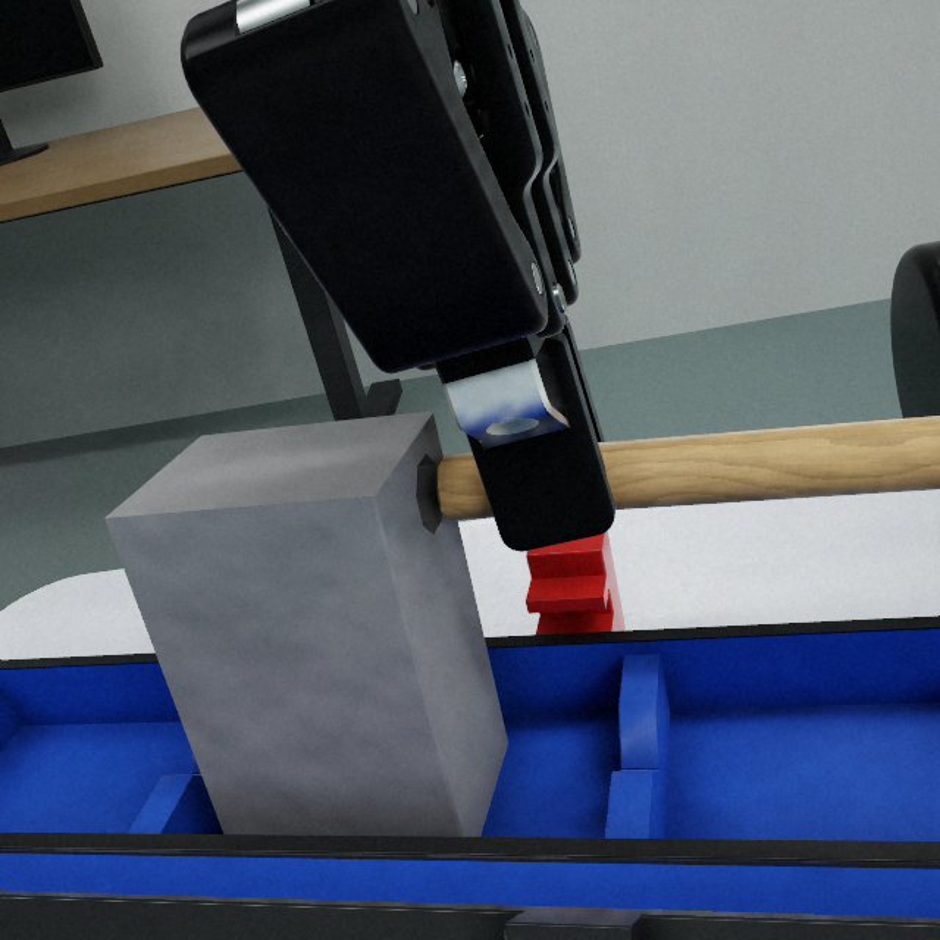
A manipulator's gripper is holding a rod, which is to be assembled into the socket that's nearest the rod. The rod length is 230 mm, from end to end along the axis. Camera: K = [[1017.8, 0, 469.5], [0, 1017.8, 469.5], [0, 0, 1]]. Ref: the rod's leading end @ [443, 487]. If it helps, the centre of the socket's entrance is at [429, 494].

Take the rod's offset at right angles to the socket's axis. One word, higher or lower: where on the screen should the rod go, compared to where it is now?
lower
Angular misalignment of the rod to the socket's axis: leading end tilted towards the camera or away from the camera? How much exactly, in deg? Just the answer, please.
3.3° towards
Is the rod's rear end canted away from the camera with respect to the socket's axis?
yes
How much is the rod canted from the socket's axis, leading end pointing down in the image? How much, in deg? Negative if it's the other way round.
-0.7
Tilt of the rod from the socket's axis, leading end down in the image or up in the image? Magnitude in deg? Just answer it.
0.7° up
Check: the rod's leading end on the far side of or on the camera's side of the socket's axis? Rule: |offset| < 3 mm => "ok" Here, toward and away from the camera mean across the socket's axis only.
far side
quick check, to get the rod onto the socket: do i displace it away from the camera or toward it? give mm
toward the camera, 5 mm
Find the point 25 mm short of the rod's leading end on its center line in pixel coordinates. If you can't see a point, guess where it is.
[569, 479]
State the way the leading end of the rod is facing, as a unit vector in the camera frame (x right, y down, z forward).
[-0.97, 0.07, 0.23]
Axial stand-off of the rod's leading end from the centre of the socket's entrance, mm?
1 mm
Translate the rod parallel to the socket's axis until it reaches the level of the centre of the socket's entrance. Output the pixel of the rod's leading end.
[437, 488]
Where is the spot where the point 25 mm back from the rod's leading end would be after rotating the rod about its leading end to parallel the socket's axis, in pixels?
[568, 477]
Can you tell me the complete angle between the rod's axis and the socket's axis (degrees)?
3.4
